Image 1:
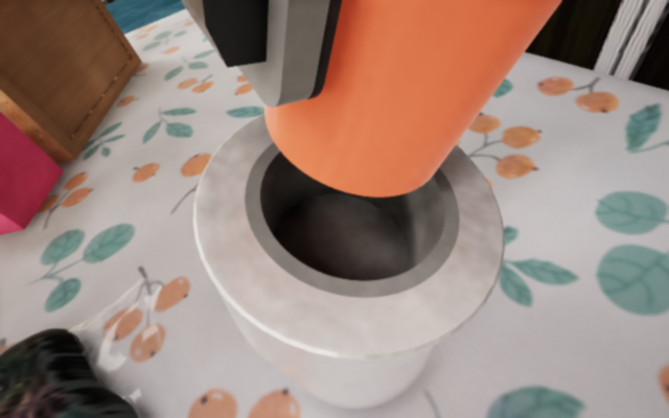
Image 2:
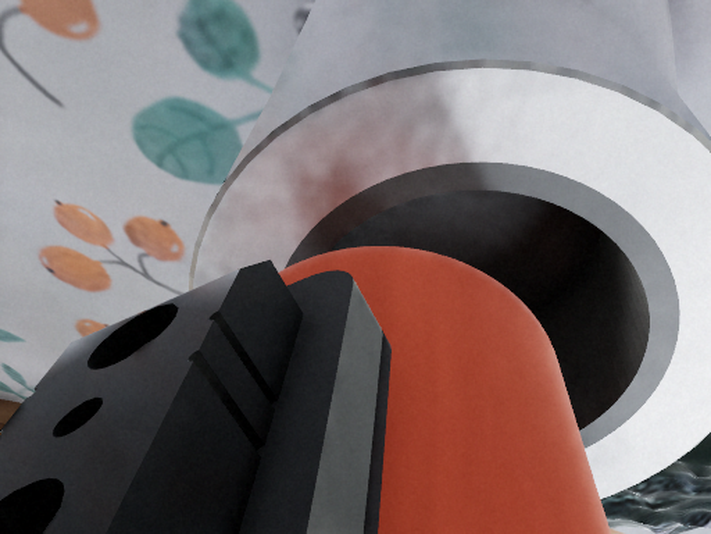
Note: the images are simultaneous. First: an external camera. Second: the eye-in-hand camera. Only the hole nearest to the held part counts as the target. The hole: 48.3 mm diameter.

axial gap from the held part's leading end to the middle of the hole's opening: 12.0 mm

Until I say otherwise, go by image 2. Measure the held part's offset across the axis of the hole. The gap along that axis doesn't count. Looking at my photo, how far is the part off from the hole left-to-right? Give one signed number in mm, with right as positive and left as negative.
-11.4 mm
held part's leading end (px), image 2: (379,399)

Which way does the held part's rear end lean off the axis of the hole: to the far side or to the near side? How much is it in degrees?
near side, 6.9°
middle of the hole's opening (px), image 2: (467,343)
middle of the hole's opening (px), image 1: (354,193)
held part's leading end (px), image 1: (354,127)

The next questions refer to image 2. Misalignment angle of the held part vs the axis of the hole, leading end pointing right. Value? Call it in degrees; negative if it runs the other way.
-1.2
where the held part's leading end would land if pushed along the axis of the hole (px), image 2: (385,338)
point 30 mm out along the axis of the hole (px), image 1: (378,93)
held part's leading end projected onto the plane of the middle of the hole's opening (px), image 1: (348,160)
